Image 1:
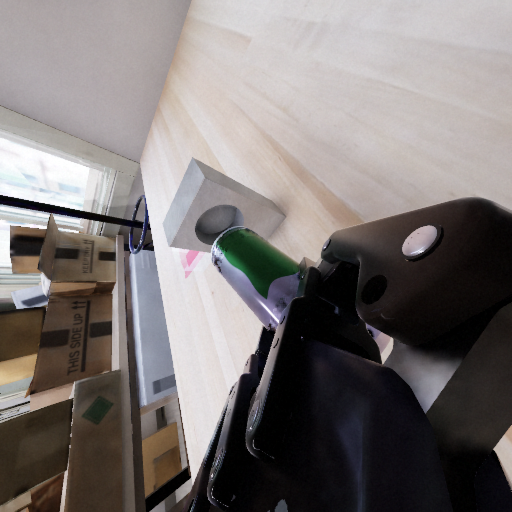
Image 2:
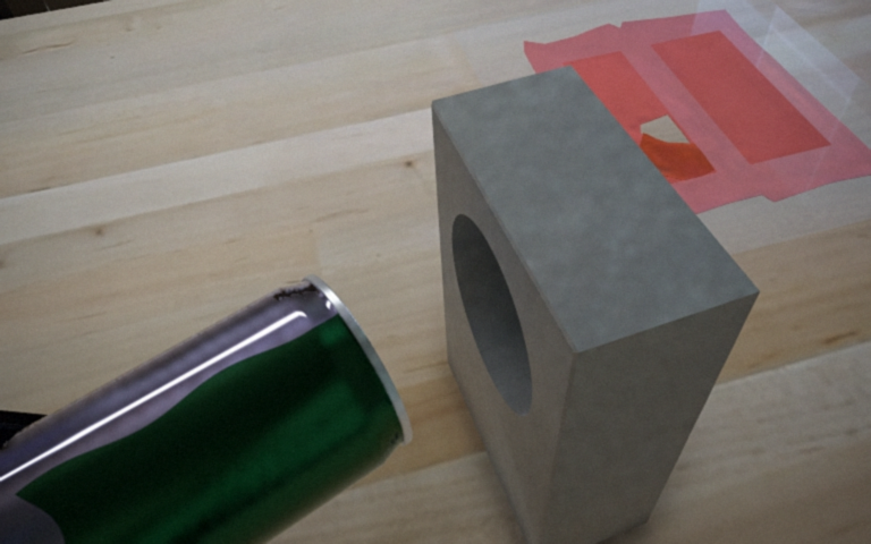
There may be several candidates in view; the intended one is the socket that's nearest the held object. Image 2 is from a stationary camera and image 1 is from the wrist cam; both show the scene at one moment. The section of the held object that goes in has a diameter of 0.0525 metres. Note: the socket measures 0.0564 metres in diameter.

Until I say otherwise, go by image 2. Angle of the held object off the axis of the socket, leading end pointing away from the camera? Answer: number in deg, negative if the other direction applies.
7
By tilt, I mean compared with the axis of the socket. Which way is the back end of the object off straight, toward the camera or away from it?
Toward the camera, by 7°.
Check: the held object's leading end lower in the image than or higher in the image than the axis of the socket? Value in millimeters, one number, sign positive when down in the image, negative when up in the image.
0
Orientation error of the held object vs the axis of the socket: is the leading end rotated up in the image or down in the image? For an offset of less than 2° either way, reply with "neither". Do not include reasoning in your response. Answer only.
up
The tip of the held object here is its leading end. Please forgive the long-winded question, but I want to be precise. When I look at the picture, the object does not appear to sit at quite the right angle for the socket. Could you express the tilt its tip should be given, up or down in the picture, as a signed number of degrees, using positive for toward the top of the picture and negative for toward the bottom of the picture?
-14°
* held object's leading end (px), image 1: [233, 249]
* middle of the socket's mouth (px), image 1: [220, 226]
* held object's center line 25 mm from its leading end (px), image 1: [248, 262]
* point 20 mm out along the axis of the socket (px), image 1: [227, 238]
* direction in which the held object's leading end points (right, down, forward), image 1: [-0.61, -0.50, 0.61]
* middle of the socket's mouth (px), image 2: [488, 314]
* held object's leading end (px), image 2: [358, 358]
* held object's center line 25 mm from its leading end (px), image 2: [273, 410]
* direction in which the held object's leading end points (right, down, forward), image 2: [0.82, -0.49, 0.31]
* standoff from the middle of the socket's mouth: 37 mm
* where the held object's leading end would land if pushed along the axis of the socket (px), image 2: [488, 316]
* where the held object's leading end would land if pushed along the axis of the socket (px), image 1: [221, 226]
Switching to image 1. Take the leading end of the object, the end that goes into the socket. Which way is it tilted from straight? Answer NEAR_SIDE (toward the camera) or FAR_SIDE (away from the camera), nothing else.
FAR_SIDE
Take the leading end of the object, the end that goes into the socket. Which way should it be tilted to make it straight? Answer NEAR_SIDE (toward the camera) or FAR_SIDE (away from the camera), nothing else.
NEAR_SIDE
